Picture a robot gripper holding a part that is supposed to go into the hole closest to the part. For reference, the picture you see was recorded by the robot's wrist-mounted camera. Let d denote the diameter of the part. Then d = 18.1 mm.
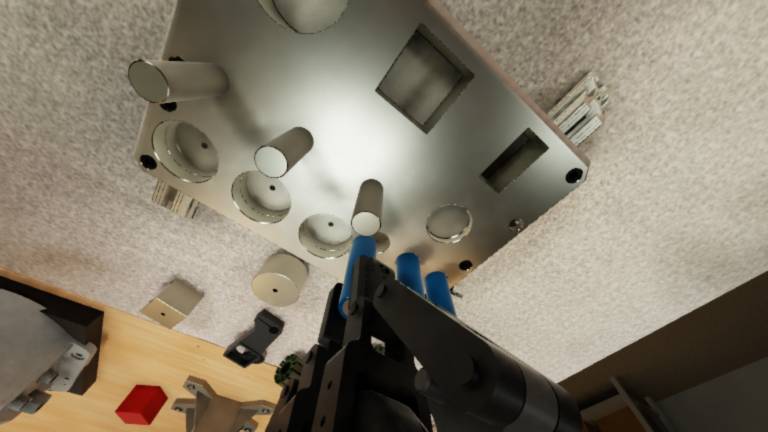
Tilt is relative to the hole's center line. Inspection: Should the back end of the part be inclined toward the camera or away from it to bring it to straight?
The back end should be inclined 6° away from the camera.

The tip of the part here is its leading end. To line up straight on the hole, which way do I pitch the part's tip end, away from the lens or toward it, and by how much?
Toward the lens, 6°

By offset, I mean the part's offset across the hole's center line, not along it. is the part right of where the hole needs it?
no

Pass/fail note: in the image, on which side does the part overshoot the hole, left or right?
Left
